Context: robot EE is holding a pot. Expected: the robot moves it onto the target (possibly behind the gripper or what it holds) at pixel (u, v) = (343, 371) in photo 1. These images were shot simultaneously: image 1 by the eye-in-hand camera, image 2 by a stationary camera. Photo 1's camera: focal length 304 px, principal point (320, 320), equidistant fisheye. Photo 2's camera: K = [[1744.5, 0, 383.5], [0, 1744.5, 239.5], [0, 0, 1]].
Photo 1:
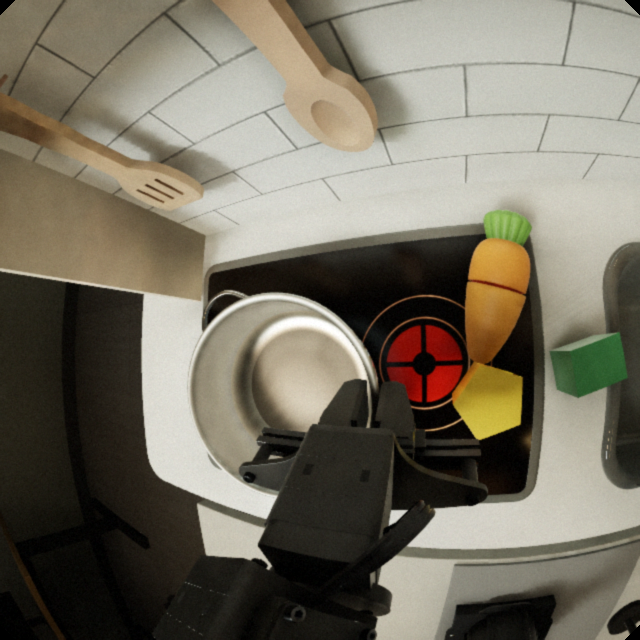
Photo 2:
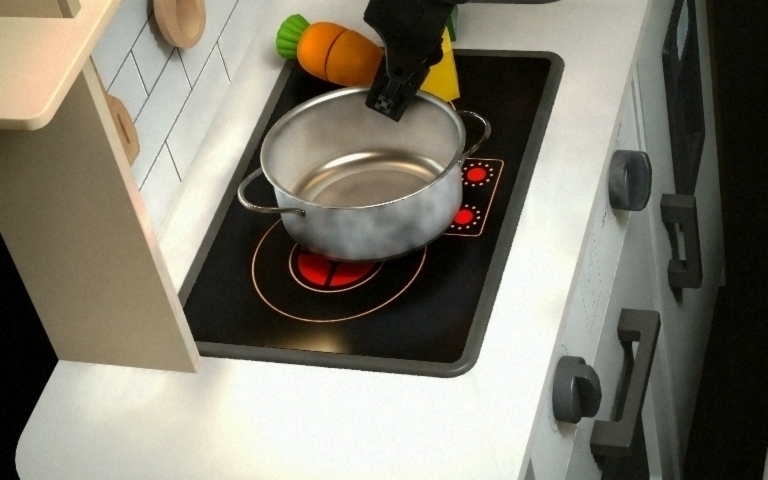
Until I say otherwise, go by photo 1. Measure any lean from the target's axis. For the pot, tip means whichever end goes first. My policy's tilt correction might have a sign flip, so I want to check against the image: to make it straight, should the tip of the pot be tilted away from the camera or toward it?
The tip should be tilted toward the camera.
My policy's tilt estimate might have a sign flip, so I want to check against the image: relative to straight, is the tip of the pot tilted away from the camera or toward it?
The tip is tilted away from the camera.
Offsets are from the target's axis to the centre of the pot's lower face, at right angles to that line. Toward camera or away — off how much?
29.5 mm away from the camera.
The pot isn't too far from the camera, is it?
Yes, it is.
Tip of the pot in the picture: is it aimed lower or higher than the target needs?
higher
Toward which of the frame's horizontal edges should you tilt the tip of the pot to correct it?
Toward the bottom edge
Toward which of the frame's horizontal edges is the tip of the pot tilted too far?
Toward the top edge
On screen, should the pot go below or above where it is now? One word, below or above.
above
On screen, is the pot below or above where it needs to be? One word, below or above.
below
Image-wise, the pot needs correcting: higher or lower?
Higher
